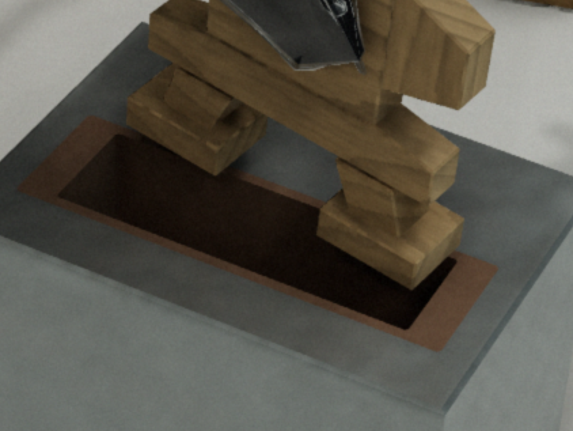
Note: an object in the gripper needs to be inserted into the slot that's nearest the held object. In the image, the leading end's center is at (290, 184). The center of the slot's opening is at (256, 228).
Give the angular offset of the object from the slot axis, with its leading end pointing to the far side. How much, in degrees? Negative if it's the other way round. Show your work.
If it were straight, the object would be seen about 50° from end-on
It's seen about 47° from end-on
Its tail end leans 50 - 47 = 3° to the near side, so its leading end points to the far side
So: 3

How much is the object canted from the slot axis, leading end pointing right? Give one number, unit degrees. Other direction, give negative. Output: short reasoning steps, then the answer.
Leading end at (290, 184)
10 mm back along its center line: (296, 127)
If it were straight, that would be at (294, 123)
The difference has a component of 2.6 px right
At about 7.94 px/mm, that's 2.6 / 7.94 = 0.3 mm
Its tail end leans asin(0.3 / 10) = 2° that way, so its leading end points left
So: -2

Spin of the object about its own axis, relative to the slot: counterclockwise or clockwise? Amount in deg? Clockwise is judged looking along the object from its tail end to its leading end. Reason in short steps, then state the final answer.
Across its leading end, its midline runs from (151, 104) to (436, 268)
Matched to the slot, that would run from (135, 119) to (450, 251)
So it's rolled about 9° clockwise
So: 9 degrees clockwise

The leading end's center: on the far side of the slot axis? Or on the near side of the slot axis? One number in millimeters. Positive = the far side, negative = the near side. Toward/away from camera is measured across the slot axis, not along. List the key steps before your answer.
Leading end at (290, 184), slot at (256, 228)
Gap along the axis ≈ 3.4 mm
Pushed straight in, it lands at (289, 204)
Its miss has a component of 25.2 px to the far side
Scale that way ≈ 5.03 px/mm
Offset = 25.2 / 5.03 = 5.0 mm
So: 5.0

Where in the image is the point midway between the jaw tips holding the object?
(342, 45)

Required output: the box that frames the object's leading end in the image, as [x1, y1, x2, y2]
[124, 84, 460, 292]

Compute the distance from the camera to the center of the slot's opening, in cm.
31.5 cm

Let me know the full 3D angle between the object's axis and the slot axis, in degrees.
4
